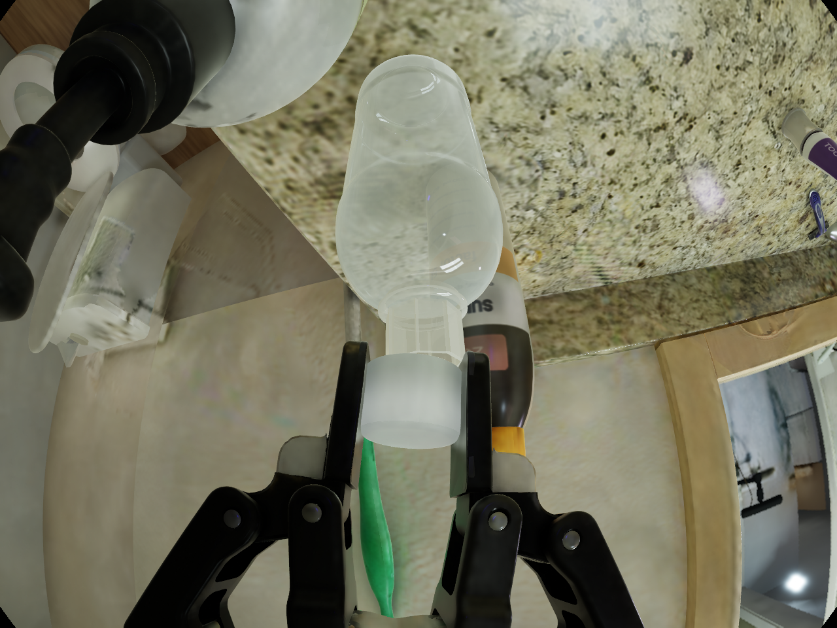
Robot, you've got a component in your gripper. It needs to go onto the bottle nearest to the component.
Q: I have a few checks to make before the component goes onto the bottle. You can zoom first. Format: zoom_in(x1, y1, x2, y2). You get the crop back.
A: zoom_in(350, 300, 510, 460)
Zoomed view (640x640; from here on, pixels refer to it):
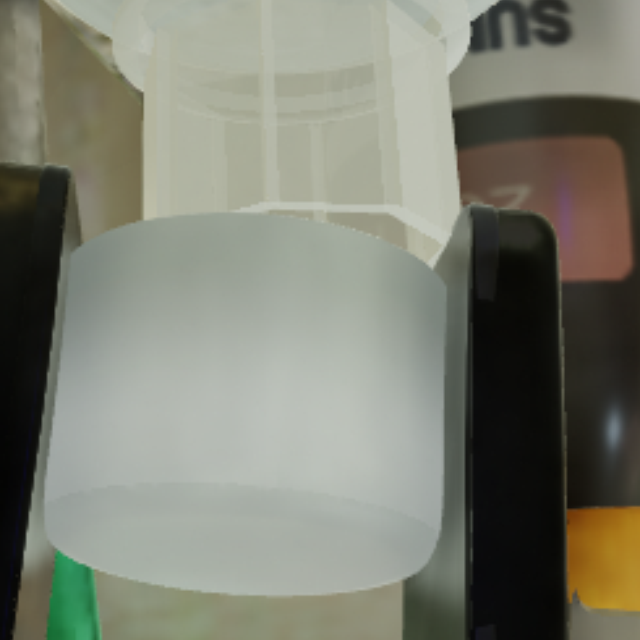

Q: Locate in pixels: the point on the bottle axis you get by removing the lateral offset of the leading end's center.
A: [303, 294]

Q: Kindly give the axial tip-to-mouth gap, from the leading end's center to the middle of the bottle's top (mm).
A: 2.6 mm

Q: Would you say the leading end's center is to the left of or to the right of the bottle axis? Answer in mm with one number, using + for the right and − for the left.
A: -3.6

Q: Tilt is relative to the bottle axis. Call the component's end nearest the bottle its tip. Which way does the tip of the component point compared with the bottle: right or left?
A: Right

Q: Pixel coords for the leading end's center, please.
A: [253, 302]

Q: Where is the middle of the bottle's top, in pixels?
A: [301, 260]

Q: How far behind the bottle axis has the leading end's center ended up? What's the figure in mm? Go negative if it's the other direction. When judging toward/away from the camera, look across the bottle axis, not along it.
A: 1.5

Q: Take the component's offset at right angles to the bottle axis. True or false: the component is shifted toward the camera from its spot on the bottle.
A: False

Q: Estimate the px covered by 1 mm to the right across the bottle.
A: 13.7

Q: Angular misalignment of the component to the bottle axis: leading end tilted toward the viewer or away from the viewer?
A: Away

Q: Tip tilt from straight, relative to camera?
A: 6° away from the camera.

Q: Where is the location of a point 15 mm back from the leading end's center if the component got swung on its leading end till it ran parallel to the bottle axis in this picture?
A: [260, 505]

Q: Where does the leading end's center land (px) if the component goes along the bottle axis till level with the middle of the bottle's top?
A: [252, 269]

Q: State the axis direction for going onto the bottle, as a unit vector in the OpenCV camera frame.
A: [-0.04, -0.88, 0.47]

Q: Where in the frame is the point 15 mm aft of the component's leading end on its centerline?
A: [240, 500]
